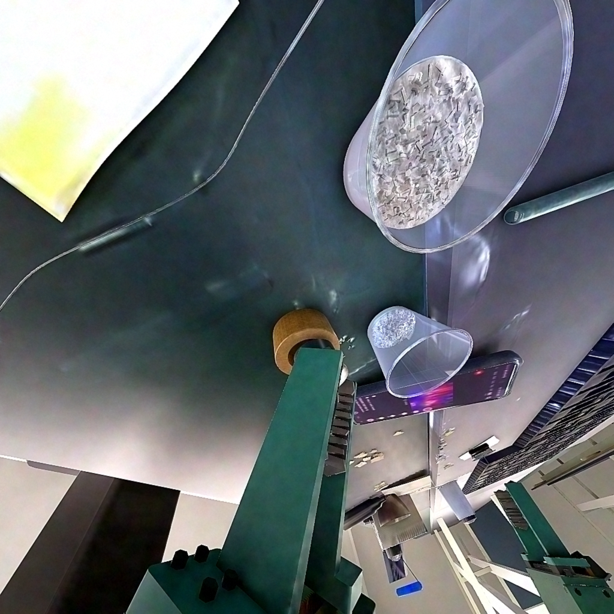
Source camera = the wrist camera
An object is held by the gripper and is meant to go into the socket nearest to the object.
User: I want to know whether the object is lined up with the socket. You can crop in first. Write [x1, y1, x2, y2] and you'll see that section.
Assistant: [270, 290, 370, 390]
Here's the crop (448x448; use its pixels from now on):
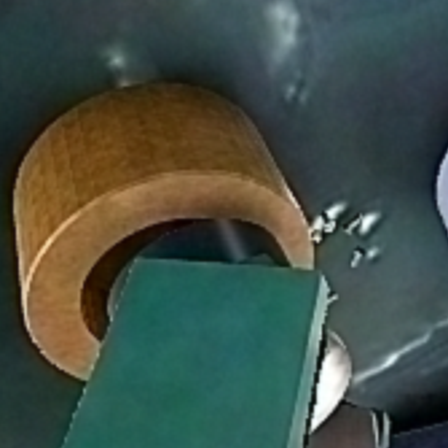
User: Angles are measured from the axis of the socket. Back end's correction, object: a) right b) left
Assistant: b
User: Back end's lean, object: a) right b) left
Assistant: a
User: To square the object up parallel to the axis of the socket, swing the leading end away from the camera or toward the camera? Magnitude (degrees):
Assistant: 5 degrees away
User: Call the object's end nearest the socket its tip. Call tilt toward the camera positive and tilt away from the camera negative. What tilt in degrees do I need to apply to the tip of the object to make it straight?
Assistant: -5°
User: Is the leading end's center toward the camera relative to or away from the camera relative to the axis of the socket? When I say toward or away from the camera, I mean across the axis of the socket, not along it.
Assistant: toward
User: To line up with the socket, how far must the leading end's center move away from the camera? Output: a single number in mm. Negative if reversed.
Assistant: 3
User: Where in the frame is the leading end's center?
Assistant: (196, 282)
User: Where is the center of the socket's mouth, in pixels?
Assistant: (174, 291)
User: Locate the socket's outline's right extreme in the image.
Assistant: (264, 260)
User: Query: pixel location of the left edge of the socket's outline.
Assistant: (83, 321)
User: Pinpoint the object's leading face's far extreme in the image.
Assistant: (211, 333)
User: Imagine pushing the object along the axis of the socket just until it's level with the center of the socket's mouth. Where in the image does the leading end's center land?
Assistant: (192, 271)
